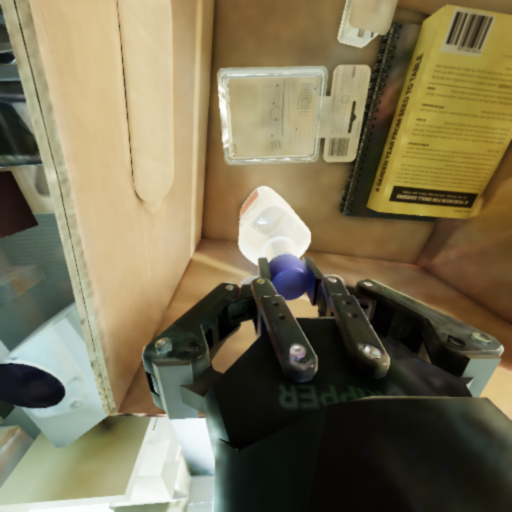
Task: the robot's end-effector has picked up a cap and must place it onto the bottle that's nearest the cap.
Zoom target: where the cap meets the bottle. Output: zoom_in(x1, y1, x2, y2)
zoom_in(250, 220, 350, 320)
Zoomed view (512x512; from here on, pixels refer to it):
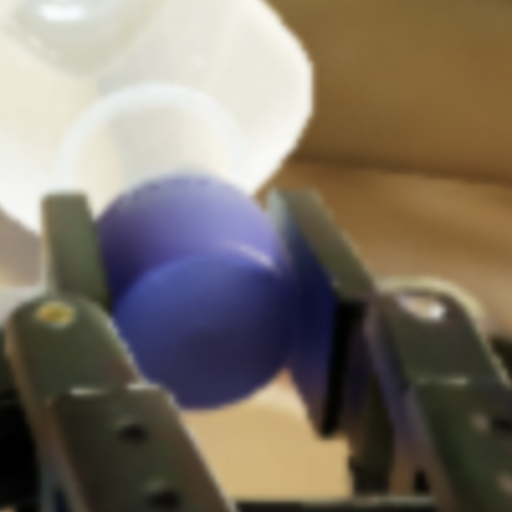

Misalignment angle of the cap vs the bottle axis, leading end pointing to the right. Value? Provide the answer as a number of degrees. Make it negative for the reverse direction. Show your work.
Leading end at (177, 253)
20 mm back along its center line: (199, 327)
If it were straight, that would be at (202, 326)
The difference has a component of 3.6 px to the left
At about 7.33 px/mm, that's 3.6 / 7.33 = 0.5 mm
Its rear end leans asin(0.5 / 20) = 1° that way, so its leading end points to the right
=> 1

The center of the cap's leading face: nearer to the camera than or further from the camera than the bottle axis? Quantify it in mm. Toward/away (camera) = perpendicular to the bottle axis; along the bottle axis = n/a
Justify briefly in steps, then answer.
Leading end at (177, 253), bottle at (169, 229)
Gap along the axis ≈ 2.6 mm
Pushed straight on, it lands at (174, 245)
Its miss has a component of 16.8 px further from the camera
Scale that way ≈ 5.57 px/mm
Offset = 16.8 / 5.57 = 3.0 mm
=> Further, 3.0 mm
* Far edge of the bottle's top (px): (190, 289)
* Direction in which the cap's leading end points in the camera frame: [-0.03, -0.45, 0.89]
